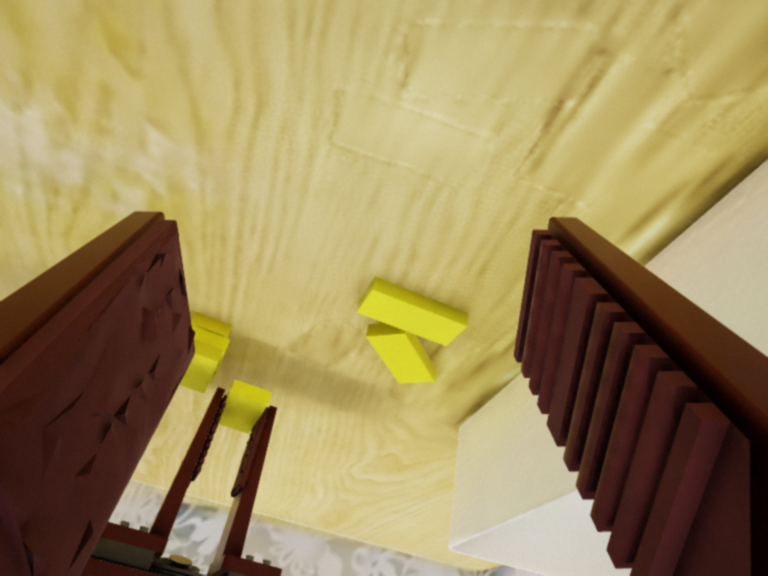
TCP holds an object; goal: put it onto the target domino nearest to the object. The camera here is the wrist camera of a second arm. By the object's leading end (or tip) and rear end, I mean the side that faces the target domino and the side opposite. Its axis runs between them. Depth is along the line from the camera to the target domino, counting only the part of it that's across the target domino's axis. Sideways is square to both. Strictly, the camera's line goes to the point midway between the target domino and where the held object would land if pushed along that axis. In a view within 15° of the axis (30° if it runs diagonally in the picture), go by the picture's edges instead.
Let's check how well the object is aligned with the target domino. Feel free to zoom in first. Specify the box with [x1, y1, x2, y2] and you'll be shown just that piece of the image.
[140, 260, 380, 500]
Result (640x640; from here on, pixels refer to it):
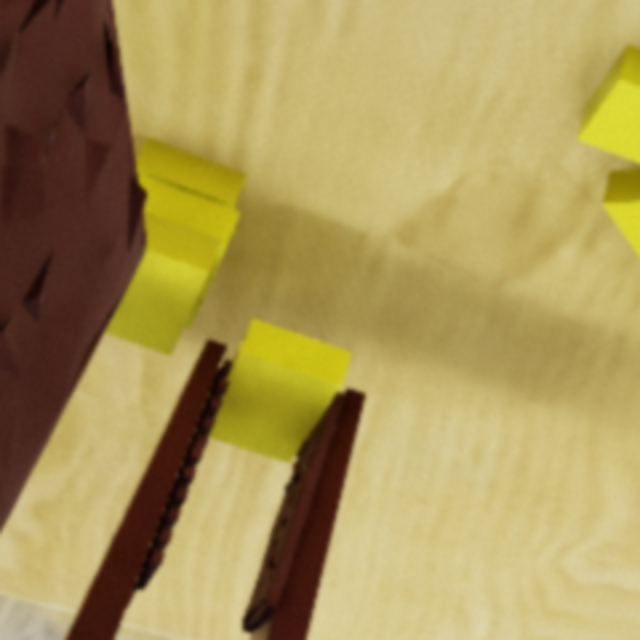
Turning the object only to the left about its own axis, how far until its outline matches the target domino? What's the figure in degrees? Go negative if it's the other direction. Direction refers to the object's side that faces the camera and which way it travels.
-1
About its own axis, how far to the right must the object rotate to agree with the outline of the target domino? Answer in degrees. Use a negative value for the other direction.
1
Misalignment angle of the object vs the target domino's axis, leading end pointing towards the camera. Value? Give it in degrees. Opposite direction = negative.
-2
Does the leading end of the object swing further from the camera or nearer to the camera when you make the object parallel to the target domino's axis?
nearer
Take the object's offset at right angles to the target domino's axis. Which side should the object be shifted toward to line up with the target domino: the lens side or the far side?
the lens side
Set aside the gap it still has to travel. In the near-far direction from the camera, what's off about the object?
It's too far from the camera.
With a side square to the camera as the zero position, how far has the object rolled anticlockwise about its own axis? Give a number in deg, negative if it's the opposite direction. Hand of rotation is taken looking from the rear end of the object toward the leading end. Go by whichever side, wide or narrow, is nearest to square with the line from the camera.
-4
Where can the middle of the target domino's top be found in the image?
(139, 299)
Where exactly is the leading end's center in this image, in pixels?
(278, 378)
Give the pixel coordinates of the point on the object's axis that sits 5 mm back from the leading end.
(270, 401)
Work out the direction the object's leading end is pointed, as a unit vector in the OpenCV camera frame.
[0.16, -0.76, 0.63]
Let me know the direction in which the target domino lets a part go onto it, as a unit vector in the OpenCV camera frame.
[0.17, -0.78, 0.60]
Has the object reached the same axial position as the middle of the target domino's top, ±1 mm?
no
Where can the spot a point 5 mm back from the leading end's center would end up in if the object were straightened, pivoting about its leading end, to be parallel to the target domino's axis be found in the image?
(270, 401)
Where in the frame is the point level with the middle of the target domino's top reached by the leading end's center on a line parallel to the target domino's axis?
(284, 361)
